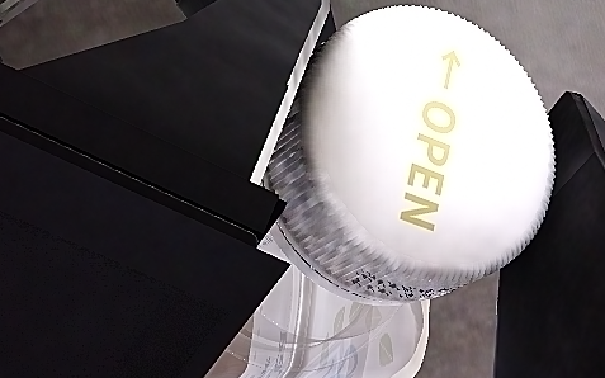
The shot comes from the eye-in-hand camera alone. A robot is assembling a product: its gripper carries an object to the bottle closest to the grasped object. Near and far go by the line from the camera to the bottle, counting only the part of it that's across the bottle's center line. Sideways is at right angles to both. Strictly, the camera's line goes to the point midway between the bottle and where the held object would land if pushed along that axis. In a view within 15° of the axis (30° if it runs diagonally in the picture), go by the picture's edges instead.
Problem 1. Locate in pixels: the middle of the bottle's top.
[330, 232]
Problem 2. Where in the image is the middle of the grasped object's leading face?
[376, 175]
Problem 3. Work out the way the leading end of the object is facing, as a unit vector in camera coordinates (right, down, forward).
[-0.46, 0.30, 0.84]
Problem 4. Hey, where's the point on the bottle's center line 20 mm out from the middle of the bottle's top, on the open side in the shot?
[391, 208]
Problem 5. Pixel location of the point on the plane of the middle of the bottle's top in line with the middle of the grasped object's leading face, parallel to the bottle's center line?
[360, 182]
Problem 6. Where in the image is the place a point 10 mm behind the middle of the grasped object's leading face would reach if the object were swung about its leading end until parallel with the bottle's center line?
[409, 159]
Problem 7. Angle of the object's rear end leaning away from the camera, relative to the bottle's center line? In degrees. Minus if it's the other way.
+6.8
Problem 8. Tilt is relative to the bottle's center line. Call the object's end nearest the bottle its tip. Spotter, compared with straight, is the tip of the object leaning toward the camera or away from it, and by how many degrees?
Toward the camera, 6.8°
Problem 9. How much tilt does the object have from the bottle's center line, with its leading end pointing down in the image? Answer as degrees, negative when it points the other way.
+3.2
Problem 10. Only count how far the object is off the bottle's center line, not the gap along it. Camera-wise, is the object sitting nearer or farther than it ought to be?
farther
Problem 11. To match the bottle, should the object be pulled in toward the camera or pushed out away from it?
Pulled in
